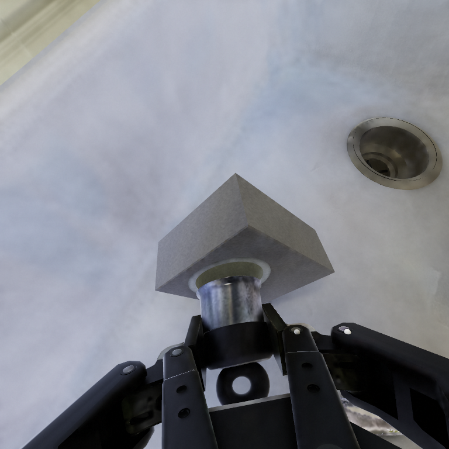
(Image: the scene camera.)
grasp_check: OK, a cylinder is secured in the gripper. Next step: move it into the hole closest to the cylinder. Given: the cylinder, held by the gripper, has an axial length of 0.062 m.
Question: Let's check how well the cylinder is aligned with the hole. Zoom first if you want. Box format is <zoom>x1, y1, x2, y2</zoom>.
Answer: <zoom>100, 200, 340, 440</zoom>
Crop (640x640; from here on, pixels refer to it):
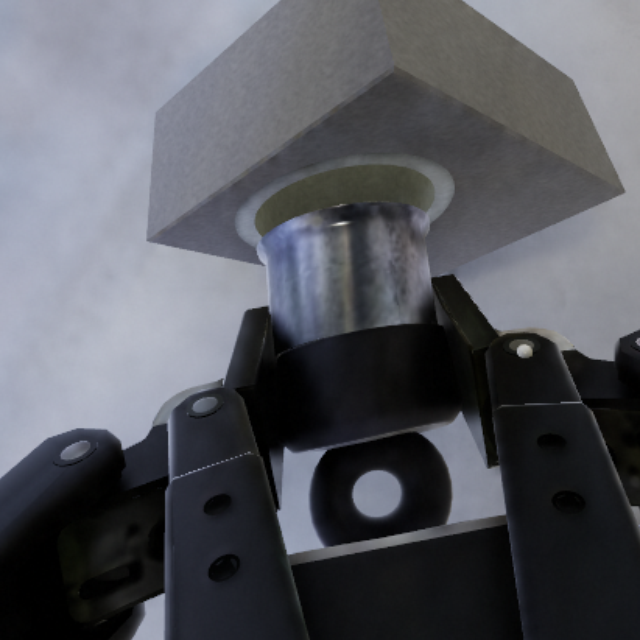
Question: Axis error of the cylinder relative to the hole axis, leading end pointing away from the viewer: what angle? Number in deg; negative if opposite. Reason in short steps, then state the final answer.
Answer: If it were straight, the cylinder would be seen about 68° from end-on
It's seen about 71° from end-on
Its tail end leans 71 - 68 = 3° away from the viewer, so its leading end points toward the viewer
=> -3
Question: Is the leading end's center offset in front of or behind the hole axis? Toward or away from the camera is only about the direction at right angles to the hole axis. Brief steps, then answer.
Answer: Leading end at [343, 237], hole at [345, 211]
Gap along the axis ≈ 3.5 mm
Pushed straight in, it lands at [341, 224]
Its miss has a component of 11.6 px away from the viewer
Scale that way ≈ 1.76 px/mm
Offset = 11.6 / 1.76 = 6.6 mm
=> Behind
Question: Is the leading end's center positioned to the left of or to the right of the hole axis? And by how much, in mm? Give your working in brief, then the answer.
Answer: Leading end at [343, 237], hole at [345, 211]
Gap along the axis ≈ 3.5 mm
Pushed straight in, it lands at [341, 224]
Its miss has a component of 5.5 px to the left
Scale that way ≈ 4.18 px/mm
Offset = 5.5 / 4.18 = 1.3 mm
=> 1.3 mm left
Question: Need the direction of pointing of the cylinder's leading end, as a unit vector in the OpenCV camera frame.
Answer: [-0.12, -0.81, 0.58]
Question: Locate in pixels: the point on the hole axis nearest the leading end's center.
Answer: [347, 225]
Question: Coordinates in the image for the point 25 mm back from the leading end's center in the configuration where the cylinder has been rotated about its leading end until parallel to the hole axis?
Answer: [359, 348]
